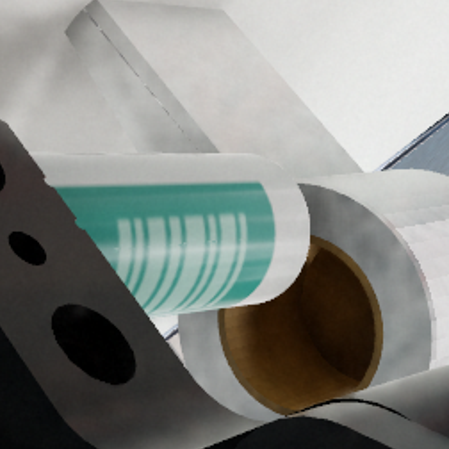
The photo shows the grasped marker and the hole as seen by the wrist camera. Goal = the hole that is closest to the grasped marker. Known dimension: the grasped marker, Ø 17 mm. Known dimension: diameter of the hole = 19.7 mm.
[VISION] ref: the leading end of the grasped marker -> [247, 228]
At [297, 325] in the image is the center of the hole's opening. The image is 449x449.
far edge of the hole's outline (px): [227, 338]
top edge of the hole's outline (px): [279, 242]
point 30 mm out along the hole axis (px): [156, 363]
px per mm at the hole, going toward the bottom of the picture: 8.7
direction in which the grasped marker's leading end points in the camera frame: [0.62, 0.05, 0.79]
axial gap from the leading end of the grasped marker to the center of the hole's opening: 8 mm
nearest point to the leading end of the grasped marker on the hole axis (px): [264, 334]
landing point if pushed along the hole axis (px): [281, 223]
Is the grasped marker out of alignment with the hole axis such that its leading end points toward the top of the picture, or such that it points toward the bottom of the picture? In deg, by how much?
down, 3 degrees
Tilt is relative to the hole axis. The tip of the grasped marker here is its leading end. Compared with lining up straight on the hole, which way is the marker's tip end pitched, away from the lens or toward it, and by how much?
Toward the lens, 3°
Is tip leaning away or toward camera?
toward
